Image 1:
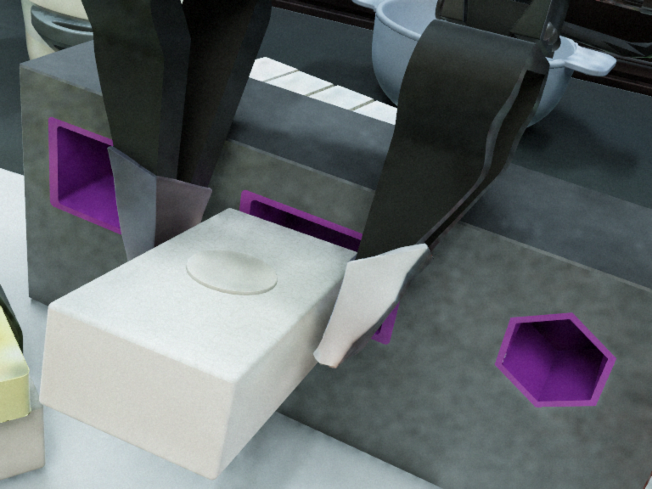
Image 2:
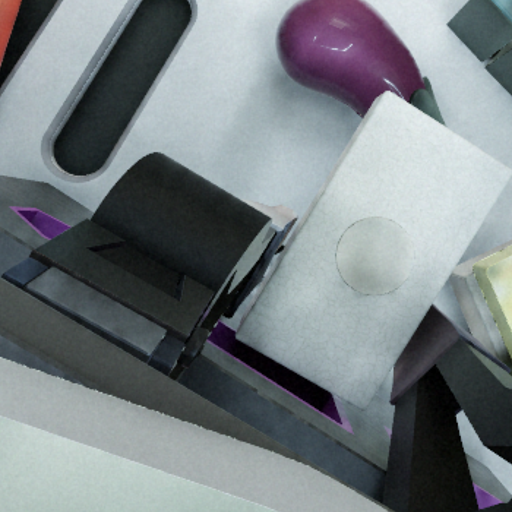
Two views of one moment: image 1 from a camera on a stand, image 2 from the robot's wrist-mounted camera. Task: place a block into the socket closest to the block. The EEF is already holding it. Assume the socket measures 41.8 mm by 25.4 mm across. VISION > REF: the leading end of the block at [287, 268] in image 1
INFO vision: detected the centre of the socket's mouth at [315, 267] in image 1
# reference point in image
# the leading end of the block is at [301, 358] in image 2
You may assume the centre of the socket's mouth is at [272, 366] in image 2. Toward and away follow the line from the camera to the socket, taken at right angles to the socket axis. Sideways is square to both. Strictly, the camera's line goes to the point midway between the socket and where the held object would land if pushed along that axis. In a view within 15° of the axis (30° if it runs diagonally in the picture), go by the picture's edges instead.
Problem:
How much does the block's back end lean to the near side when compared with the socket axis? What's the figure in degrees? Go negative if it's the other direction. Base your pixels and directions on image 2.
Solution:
10
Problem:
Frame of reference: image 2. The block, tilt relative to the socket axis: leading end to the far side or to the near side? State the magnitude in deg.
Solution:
far side, 10°
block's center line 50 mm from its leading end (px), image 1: [190, 345]
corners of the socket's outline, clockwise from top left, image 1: [251, 198], [398, 254], [379, 335], [241, 278]
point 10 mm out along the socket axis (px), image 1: [298, 284]
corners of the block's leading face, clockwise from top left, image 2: [244, 310], [358, 376], [365, 414], [232, 338]
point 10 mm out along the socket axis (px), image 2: [293, 334]
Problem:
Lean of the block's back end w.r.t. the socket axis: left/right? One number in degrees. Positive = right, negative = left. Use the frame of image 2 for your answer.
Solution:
-1
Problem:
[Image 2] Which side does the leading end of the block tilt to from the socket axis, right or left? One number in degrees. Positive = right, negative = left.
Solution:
1
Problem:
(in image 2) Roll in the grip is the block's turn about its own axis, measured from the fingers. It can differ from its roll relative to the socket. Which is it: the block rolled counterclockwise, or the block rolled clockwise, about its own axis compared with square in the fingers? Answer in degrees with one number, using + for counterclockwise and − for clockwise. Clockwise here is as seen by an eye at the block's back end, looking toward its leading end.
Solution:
0
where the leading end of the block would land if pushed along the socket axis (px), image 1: [297, 258]
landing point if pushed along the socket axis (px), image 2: [288, 377]
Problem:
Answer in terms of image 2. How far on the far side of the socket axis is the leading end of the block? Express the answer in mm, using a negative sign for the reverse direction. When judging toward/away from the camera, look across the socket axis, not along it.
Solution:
0
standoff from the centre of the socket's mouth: 6 mm
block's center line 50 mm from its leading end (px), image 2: [399, 200]
